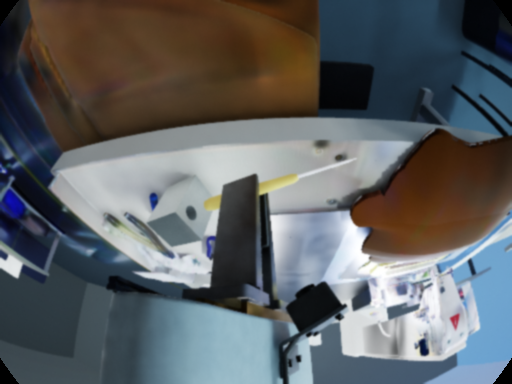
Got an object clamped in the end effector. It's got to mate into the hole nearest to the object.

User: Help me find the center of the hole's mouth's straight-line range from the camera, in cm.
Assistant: 20.1 cm

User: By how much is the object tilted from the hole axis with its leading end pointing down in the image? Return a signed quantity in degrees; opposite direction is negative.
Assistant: -1

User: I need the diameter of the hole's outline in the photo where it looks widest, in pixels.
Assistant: 15 px

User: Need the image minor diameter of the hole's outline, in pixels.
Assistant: 10 px

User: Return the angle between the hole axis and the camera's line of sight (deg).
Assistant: 49°

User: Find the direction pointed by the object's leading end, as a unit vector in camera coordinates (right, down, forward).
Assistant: [-0.90, 0.28, 0.32]

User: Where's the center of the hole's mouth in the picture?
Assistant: (191, 212)

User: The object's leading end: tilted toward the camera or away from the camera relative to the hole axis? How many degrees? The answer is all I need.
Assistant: Toward, 4°

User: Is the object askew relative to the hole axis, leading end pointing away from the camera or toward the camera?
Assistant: Toward

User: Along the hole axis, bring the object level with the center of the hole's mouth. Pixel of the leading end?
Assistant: (188, 211)

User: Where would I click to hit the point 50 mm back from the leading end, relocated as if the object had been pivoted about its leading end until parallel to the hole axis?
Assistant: (254, 189)

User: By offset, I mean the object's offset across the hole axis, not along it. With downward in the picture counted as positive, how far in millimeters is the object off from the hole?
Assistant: -1.8 mm

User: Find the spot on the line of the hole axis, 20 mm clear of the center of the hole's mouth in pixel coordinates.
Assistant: (207, 207)

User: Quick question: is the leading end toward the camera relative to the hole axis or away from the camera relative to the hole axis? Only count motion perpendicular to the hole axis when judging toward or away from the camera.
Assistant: Toward

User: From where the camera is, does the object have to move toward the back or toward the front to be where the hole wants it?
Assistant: back

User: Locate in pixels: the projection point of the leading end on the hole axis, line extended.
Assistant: (207, 207)

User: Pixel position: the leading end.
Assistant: (205, 206)

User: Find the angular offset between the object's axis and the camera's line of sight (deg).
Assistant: 57°
